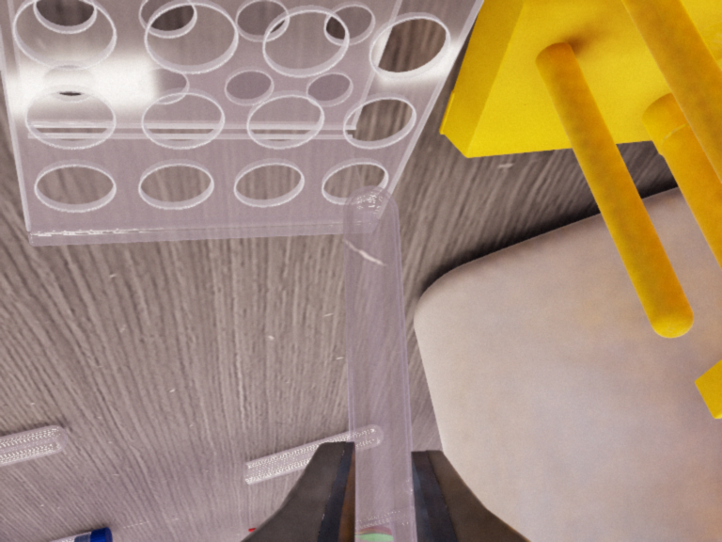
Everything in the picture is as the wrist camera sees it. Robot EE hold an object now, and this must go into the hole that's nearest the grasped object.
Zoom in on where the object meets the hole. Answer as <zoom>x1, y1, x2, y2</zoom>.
<zoom>210, 130, 530, 450</zoom>
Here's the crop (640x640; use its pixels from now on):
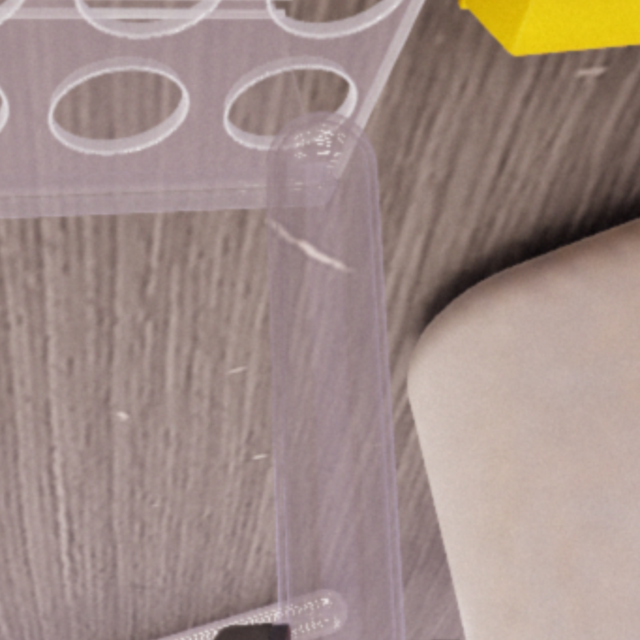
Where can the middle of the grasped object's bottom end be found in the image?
(319, 116)
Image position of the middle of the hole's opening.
(291, 110)
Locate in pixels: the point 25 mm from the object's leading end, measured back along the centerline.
(329, 346)
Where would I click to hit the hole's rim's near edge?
(280, 72)
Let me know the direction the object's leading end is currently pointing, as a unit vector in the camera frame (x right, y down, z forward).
[-0.04, -0.95, 0.31]
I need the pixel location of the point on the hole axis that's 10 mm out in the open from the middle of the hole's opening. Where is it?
(312, 187)
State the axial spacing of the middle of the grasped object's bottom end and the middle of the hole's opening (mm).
3
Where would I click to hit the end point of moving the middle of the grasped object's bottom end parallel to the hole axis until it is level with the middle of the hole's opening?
(313, 95)
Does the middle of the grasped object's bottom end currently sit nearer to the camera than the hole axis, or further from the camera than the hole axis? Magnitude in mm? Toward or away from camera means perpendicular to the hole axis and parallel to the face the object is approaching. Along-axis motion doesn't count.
2 mm nearer
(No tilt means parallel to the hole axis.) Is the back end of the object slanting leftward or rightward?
It slants leftward.
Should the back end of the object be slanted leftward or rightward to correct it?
It should be slanted rightward.
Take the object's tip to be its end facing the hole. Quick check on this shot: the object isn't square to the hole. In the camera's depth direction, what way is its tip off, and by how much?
Toward the camera, 10°
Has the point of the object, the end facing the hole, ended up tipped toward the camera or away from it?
Toward the camera
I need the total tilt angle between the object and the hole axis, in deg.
16
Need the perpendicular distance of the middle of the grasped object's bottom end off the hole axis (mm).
3
